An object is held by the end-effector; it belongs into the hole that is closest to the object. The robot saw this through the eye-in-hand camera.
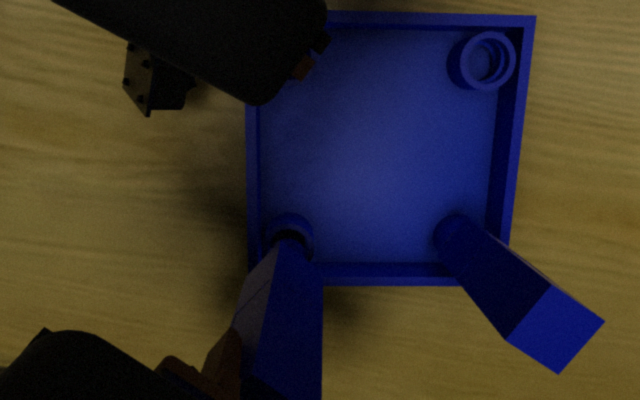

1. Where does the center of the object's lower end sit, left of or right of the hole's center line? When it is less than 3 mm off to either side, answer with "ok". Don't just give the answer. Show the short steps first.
Leading end at (288, 253), hole at (288, 248)
Gap along the axis ≈ 10.0 mm
Pushed straight in, it lands at (288, 248)
Its miss has a component of 0.2 px right
Scale that way ≈ 1.66 px/mm
Offset = 0.2 / 1.66 = 0.1 mm
=> ok
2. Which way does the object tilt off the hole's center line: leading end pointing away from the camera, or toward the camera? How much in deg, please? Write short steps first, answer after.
If it were straight, the object would be seen about 20° from end-on
It's seen about 28° from end-on
Its back end leans 28 - 20 = 8° away from the camera, so its leading end points toward the camera
=> 8° toward
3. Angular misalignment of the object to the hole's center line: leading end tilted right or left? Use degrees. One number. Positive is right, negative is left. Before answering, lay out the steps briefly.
Leading end at (288, 253)
50 mm back along its center line: (279, 301)
If it were straight, that would be at (285, 290)
The difference has a component of 4.3 px left
At about 2.09 px/mm, that's 4.3 / 2.09 = 2.1 mm
Its back end leans asin(2.1 / 50) = 2° that way, so its leading end points right
=> 2
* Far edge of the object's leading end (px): (286, 269)
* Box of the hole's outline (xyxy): [267, 229, 308, 267]
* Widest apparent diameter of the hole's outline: 41 px
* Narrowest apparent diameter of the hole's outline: 38 px
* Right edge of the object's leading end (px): (305, 255)
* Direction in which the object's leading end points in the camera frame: [0.01, -0.35, 0.94]
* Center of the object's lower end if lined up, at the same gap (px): (287, 254)
